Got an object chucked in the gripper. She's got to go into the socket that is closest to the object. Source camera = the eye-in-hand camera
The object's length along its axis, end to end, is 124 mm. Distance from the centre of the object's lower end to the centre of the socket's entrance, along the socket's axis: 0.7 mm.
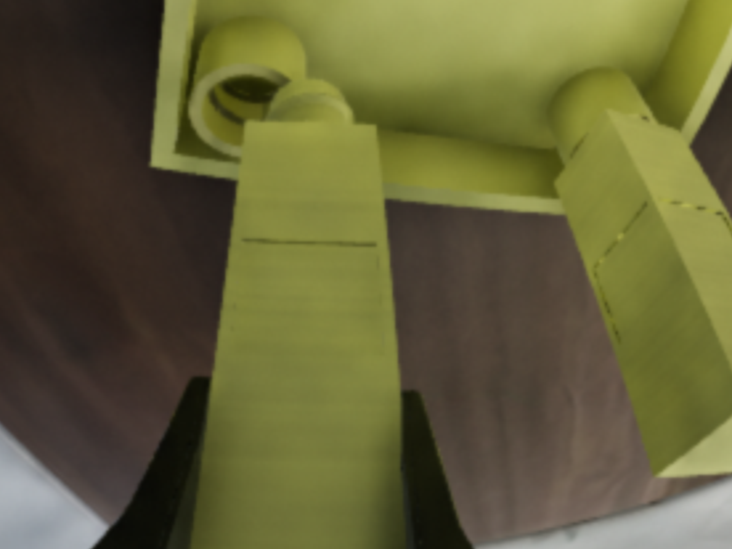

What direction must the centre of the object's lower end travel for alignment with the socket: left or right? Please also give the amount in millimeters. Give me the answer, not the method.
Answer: left, 16.3 mm

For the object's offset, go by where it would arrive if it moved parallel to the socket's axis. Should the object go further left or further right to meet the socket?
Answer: left

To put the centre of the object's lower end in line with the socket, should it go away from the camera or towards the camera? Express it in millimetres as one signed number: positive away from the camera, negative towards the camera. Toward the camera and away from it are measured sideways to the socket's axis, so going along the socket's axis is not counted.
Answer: 2.6

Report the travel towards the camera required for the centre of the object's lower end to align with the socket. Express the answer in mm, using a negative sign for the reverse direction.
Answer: -2.6

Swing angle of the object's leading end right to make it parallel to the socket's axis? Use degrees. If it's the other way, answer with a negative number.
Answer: -1.0

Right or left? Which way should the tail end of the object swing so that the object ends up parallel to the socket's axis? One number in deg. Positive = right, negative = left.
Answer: 1.0

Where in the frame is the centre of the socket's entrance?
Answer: [247, 112]

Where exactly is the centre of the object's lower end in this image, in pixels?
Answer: [308, 108]

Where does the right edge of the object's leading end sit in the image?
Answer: [346, 110]

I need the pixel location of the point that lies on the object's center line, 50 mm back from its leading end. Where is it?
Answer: [305, 247]

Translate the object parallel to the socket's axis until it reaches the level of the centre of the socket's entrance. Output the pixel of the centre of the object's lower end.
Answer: [308, 107]

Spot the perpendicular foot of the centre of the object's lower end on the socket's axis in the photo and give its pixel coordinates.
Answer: [247, 114]

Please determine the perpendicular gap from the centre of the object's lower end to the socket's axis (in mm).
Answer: 16.5 mm
